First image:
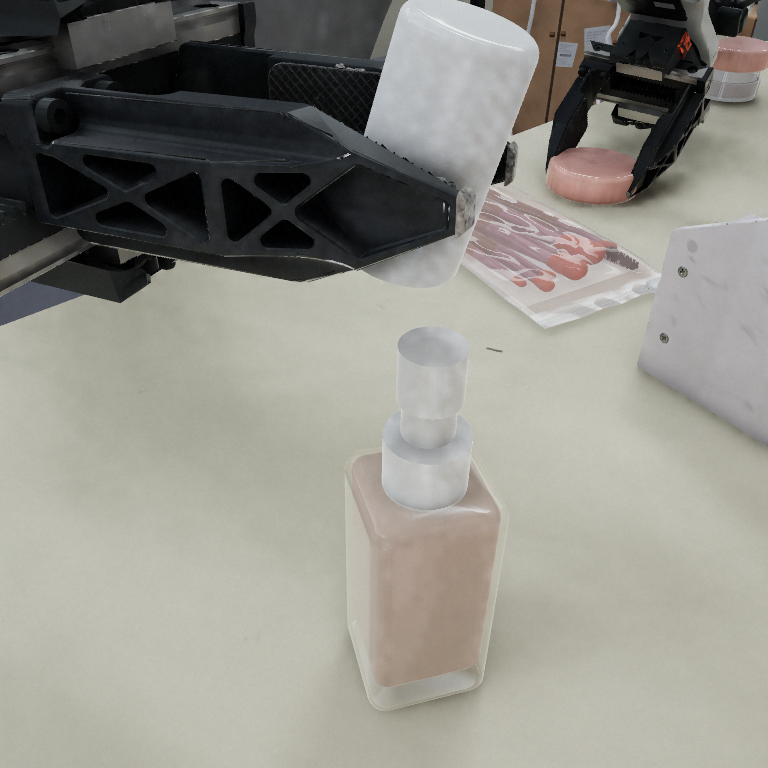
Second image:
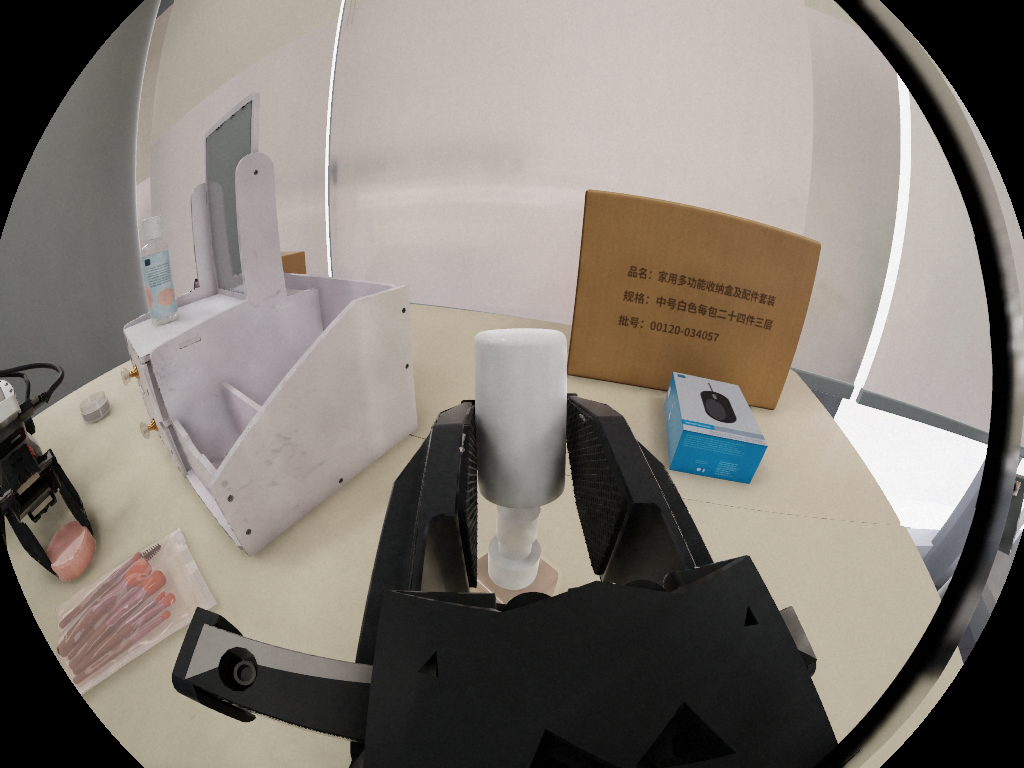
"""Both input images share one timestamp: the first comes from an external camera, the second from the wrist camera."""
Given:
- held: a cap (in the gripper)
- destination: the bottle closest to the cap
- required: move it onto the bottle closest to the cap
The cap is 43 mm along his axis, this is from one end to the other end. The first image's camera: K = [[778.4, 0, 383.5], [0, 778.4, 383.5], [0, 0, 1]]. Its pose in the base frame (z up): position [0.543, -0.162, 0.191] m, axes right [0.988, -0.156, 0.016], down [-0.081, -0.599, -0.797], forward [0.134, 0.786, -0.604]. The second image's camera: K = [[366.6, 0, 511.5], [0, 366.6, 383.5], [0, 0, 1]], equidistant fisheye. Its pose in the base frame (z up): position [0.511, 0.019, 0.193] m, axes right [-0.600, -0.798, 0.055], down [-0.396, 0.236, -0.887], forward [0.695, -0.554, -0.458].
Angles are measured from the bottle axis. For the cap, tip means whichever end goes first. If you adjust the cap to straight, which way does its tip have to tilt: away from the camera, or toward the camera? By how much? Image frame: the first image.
Toward the camera, 2 degrees
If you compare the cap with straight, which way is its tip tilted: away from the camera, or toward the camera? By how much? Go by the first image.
Away from the camera, 2 degrees
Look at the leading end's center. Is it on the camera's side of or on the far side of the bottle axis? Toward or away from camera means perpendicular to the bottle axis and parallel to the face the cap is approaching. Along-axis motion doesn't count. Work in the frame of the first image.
Far side
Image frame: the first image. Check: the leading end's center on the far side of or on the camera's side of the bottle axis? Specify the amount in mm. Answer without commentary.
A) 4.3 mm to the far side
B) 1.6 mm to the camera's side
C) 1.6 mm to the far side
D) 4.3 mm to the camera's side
A
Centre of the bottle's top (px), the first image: (433, 342)
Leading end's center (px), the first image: (397, 251)
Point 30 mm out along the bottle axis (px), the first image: (443, 200)
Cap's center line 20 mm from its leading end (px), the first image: (429, 154)
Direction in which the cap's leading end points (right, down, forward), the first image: [-0.27, 0.73, 0.62]
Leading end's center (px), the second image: (521, 486)
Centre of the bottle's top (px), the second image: (519, 506)
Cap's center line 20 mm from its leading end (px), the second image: (520, 418)
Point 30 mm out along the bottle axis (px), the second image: (526, 431)
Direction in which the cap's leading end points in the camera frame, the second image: [0.02, 0.98, 0.22]
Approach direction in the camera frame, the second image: [-0.06, 0.89, 0.46]
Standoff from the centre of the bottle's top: 17.6 mm
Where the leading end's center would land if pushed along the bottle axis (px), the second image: (517, 526)
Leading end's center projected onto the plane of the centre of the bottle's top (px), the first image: (394, 328)
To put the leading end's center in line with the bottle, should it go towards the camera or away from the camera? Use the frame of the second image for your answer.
Away
